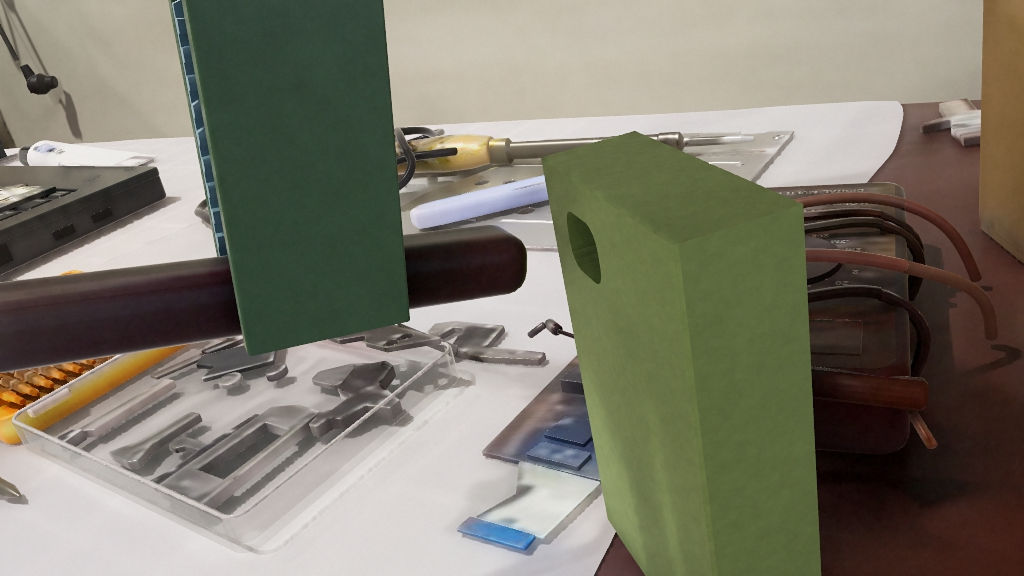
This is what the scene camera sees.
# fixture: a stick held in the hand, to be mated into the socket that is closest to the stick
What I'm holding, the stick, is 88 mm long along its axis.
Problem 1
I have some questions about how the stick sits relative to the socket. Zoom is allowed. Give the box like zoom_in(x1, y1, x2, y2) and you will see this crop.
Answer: zoom_in(330, 130, 600, 400)
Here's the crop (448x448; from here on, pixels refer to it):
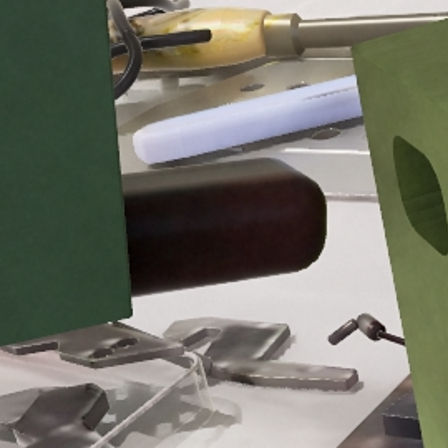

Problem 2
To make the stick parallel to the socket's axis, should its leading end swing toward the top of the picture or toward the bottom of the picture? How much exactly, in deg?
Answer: 8.4° up

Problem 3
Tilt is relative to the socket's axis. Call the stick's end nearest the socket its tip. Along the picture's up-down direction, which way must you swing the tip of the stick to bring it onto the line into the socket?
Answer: Upward

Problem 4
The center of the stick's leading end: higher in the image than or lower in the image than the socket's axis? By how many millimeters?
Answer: 2 mm higher

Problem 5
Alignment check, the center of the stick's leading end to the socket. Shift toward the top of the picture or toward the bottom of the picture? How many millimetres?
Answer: 2 mm down

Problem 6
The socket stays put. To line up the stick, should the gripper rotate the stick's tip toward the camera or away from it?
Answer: Rotate the tip 11.9° toward the camera.

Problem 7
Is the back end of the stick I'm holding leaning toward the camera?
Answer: Yes.

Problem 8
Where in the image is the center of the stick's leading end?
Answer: (311, 209)

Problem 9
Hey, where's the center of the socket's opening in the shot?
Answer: (420, 194)

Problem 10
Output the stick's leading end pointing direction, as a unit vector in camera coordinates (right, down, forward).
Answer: [0.91, -0.14, 0.40]

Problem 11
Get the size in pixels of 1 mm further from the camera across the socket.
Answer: 2.8

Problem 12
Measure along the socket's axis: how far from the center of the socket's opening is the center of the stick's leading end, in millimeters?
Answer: 12 mm

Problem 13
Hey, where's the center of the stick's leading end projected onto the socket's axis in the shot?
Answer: (318, 226)

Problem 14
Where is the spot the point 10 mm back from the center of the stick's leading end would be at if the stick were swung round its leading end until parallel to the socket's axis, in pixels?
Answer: (221, 237)

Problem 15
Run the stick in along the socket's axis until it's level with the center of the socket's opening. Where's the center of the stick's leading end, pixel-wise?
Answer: (413, 177)
